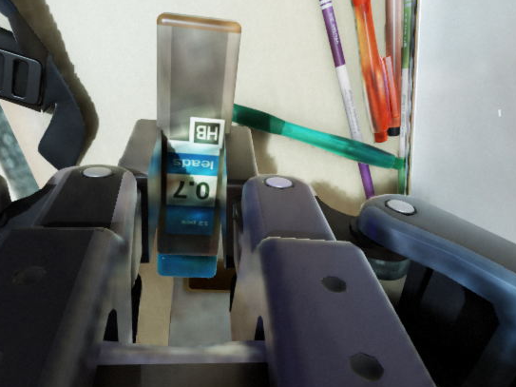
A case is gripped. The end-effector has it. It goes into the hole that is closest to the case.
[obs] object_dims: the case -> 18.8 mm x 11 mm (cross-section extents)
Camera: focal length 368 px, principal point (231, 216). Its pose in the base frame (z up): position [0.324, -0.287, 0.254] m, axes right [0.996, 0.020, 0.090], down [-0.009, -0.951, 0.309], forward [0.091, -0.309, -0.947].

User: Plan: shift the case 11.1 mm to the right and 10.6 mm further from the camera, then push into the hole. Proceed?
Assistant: Not yet. Tilt the case's back end 12° nearer to the camera, pivoting on its leading end. Then make that move, and push it straight in.
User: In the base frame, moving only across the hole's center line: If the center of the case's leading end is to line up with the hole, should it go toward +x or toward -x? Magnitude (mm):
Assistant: +x, 12.1 mm
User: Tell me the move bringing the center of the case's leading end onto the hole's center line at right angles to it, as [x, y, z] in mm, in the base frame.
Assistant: [12.1, 3.2, -8.9]
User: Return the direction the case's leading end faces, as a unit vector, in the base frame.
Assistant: [-0.06, -0.97, -0.23]
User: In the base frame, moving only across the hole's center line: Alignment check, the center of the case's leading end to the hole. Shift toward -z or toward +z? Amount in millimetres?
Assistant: -z, 8.9 mm
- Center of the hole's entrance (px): (217, 275)
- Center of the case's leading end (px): (186, 268)
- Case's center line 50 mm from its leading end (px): (194, 119)
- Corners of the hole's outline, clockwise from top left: (189, 260), (244, 262), (246, 290), (188, 289)
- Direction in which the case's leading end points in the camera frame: [-0.10, 0.85, 0.51]
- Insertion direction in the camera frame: [-0.12, 0.73, 0.67]
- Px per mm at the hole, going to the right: 2.6
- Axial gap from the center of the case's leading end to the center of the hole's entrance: 15.0 mm
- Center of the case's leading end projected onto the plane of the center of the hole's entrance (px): (185, 295)
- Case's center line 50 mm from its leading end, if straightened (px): (195, 135)
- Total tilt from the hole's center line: 12°
